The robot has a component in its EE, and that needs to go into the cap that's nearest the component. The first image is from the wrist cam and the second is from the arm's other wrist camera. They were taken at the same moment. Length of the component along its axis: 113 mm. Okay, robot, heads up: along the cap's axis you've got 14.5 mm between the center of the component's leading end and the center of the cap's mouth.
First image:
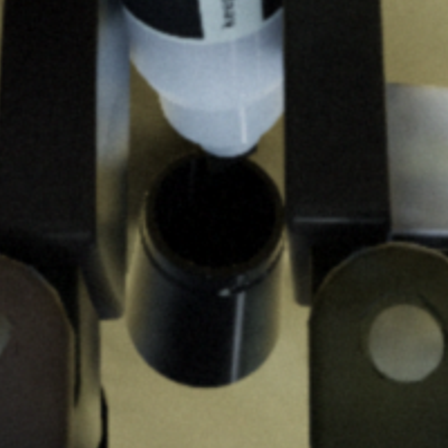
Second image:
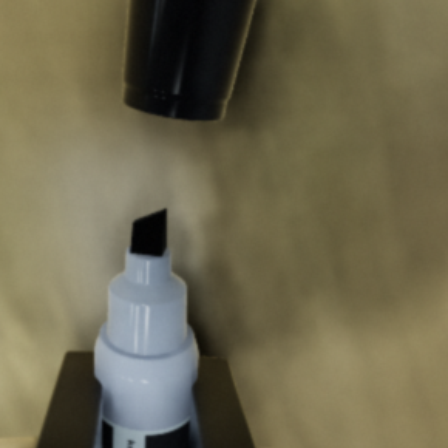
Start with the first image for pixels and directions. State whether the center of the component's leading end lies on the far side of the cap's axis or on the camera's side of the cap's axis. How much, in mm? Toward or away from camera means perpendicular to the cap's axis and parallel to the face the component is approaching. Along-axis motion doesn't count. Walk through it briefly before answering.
The first image: leading end at [224, 165], cap at [214, 210]
The second image: leading end at [155, 208], cap at [172, 109]
Let g be the gap along the axis, d the offset away from the first image's camera, and s the offset to the right in the first image
s ≈ 0.4 mm
In the first image it looks 4.4 mm out along the axis: 0.49 g + 0.87 d = 4.4
In the second image it looks 14.8 mm out along the axis: 0.99 g - 0.16 d + 0.03 s = 14.8
Solving: g = 14.4 mm, d = -3.1 mm
Answer: 3.1 mm to the camera's side
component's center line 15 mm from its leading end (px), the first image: [212, 79]
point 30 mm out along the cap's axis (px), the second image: [140, 293]
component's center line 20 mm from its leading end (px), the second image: [152, 329]
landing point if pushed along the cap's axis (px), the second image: [172, 113]
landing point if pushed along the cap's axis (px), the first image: [215, 237]
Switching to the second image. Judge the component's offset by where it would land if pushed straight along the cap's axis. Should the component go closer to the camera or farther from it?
Farther
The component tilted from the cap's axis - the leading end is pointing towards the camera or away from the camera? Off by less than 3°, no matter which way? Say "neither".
neither
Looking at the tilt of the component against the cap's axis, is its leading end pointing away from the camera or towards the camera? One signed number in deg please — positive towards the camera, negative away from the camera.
1
